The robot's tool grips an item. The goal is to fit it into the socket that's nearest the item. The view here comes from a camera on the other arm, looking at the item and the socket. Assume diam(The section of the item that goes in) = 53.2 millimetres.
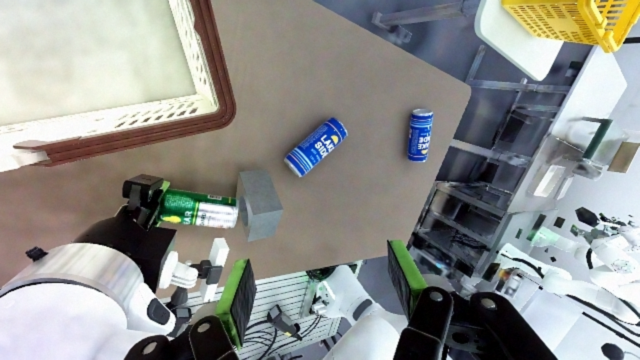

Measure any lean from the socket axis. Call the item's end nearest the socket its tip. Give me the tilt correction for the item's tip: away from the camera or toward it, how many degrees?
Away from the camera, 3°
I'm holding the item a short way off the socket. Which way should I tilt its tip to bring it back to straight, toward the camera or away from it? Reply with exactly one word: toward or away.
away
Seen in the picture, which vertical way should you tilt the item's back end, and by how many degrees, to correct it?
Down, 18°
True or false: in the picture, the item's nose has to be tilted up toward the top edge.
True
